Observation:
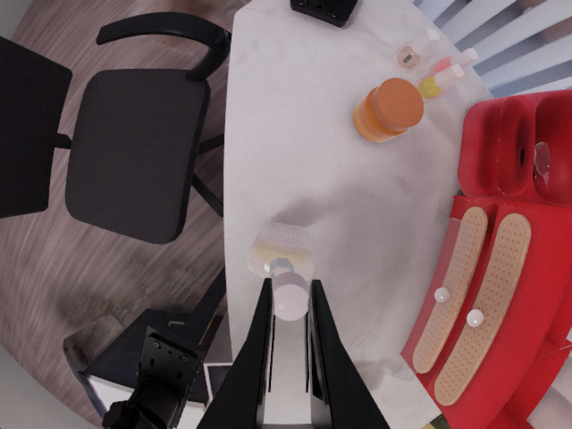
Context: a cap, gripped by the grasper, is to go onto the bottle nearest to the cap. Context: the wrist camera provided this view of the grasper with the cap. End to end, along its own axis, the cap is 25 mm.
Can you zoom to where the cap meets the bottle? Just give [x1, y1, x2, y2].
[240, 240, 340, 340]
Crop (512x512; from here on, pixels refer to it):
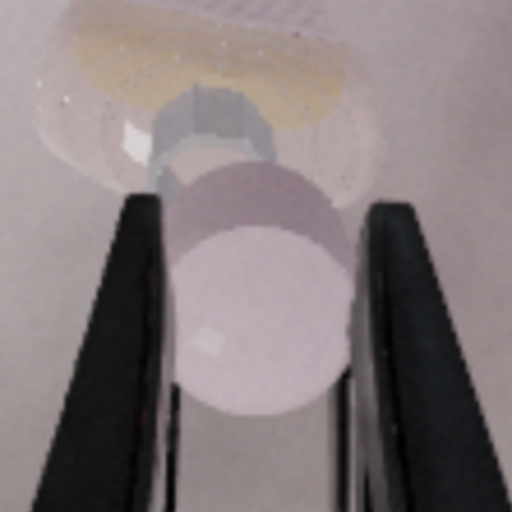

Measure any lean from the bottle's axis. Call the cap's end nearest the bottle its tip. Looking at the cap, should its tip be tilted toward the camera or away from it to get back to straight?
toward

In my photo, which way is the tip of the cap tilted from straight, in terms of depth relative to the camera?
Away from the camera

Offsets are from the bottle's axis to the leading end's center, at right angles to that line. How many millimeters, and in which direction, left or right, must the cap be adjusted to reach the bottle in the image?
4.5 mm, left

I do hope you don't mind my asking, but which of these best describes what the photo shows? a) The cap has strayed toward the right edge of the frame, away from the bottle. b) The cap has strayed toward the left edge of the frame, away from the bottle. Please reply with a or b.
a

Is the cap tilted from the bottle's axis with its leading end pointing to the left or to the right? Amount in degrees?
right, 0.3°

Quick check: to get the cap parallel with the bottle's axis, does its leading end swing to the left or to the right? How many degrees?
left, 0.3°

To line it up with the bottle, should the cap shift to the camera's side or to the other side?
the camera's side

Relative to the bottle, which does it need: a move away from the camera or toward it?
toward

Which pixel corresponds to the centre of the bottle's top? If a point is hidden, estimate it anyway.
(210, 198)

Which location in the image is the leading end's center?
(251, 254)

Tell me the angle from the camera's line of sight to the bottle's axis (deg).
21.5°

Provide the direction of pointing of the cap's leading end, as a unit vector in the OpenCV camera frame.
[-0.01, 0.01, 1.00]

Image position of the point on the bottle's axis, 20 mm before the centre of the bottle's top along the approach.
(209, 268)

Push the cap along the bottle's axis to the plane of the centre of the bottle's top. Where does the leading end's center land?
(248, 214)
